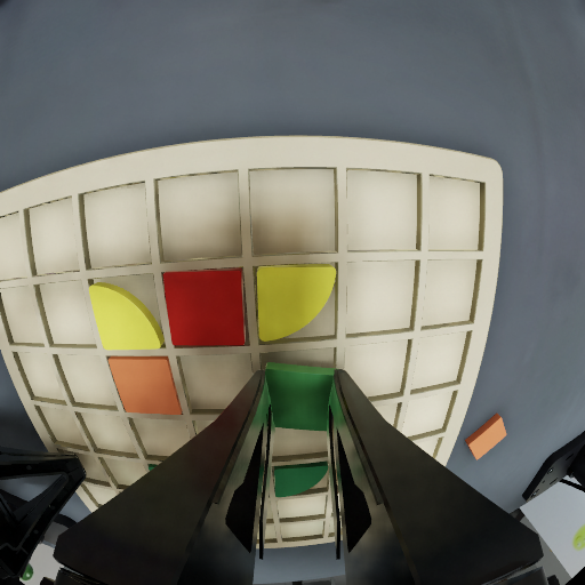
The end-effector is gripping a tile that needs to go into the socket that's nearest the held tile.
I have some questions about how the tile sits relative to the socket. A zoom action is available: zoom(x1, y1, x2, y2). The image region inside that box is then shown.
zoom(210, 340, 350, 480)
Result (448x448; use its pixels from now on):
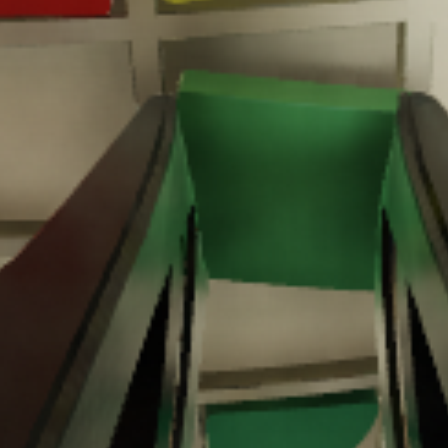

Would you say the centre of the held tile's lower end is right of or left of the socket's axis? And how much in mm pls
Left, 1 mm

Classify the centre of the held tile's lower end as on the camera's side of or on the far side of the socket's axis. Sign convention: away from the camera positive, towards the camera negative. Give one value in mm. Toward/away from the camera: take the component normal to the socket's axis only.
3

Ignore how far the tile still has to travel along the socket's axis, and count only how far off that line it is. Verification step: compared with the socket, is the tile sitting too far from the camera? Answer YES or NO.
YES

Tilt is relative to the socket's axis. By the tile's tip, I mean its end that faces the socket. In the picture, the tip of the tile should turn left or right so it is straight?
left

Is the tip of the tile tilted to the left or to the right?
The tip is tilted to the right.

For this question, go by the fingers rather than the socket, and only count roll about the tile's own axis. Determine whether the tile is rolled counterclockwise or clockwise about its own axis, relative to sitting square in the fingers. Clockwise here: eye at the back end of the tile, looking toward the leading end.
Clockwise

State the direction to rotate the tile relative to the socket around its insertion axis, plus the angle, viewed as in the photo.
counterclockwise, 8°

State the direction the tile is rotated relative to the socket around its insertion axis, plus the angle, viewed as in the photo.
clockwise, 8°

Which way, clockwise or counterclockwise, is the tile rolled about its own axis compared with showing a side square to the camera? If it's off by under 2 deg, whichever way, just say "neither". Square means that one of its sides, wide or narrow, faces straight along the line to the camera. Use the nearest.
Clockwise
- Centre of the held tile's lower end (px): (287, 175)
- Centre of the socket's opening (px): (286, 135)
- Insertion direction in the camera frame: [-0.09, -0.28, 0.96]
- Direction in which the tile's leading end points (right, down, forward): [0.02, -0.26, 0.96]
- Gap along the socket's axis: 3 mm
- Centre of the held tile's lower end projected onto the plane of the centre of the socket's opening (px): (283, 158)
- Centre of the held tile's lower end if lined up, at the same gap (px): (290, 151)
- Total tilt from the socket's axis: 7 deg
